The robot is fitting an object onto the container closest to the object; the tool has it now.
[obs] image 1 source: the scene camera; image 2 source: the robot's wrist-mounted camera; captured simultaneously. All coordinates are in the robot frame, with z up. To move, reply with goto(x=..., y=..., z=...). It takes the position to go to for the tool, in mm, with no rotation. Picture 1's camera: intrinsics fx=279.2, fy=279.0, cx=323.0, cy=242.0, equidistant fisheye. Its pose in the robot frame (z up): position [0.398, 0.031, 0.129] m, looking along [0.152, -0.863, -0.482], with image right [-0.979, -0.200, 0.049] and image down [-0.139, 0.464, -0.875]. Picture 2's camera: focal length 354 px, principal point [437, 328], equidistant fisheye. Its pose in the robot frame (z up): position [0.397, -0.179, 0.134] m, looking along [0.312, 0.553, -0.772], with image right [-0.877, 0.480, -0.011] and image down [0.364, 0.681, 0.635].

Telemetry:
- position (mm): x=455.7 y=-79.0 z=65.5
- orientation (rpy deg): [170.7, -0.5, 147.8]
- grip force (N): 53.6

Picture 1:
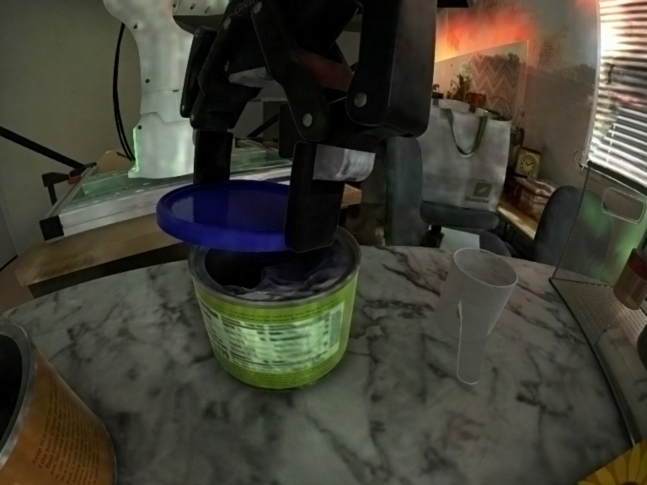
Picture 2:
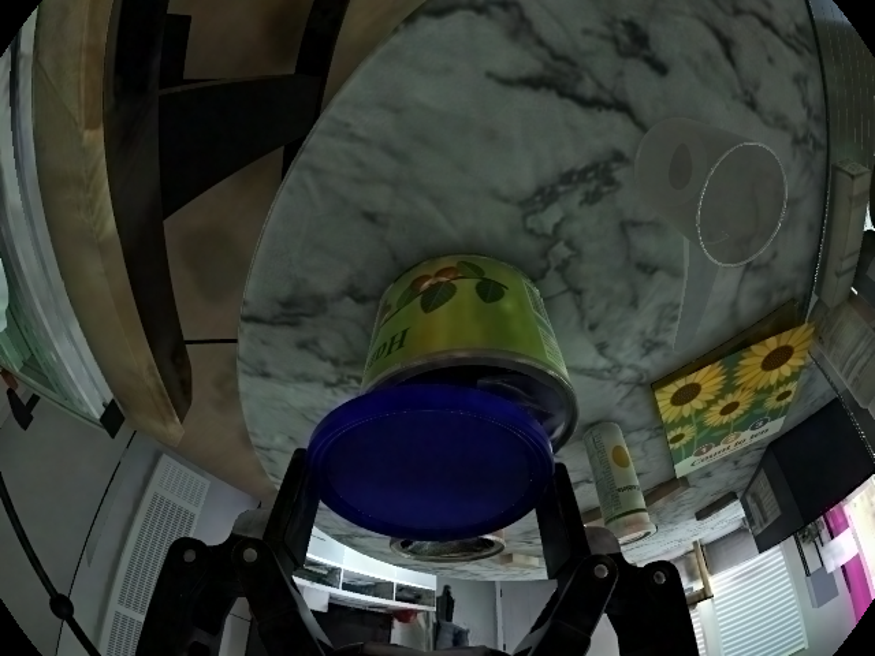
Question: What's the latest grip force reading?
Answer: 53.6 N
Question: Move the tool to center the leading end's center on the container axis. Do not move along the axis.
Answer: goto(x=441.5, y=-76.4, z=65.5)
